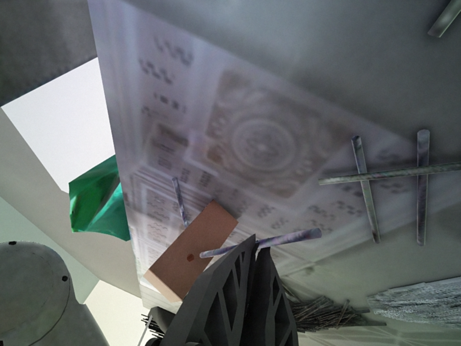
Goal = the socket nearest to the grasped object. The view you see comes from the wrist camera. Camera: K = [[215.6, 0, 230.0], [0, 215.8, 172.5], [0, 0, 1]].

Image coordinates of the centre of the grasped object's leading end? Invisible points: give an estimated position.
(202, 255)
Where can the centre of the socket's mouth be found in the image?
(190, 257)
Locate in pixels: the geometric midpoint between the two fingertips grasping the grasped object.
(262, 241)
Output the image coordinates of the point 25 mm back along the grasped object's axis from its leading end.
(217, 252)
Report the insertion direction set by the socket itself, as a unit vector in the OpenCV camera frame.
[-0.41, 0.49, 0.77]
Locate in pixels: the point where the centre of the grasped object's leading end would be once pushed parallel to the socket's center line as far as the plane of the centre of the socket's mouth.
(194, 260)
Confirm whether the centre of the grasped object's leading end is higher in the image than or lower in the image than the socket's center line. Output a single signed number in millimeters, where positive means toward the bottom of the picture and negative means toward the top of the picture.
+1.7
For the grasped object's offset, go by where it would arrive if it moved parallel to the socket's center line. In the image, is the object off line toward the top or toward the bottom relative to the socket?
Toward the bottom
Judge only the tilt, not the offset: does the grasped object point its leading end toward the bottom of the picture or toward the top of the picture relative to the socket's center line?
up
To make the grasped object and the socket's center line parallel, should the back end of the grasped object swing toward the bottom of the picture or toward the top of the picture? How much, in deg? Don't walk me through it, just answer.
4.8° up
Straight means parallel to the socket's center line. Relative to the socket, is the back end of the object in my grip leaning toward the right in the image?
Yes
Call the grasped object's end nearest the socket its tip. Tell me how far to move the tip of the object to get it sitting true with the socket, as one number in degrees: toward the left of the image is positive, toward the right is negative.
-10.6°
